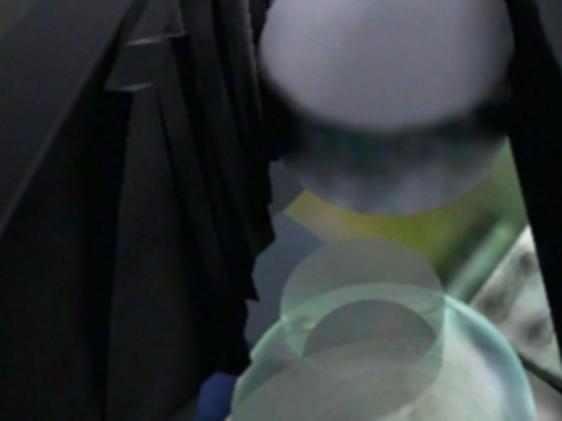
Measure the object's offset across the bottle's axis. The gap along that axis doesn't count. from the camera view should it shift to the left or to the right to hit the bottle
to the left
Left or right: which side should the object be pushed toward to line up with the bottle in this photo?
left
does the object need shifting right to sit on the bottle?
no
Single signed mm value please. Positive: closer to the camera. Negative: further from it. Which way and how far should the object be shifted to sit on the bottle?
6.5
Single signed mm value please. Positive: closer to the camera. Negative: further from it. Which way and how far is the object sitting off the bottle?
-6.5
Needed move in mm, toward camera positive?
6.5 mm
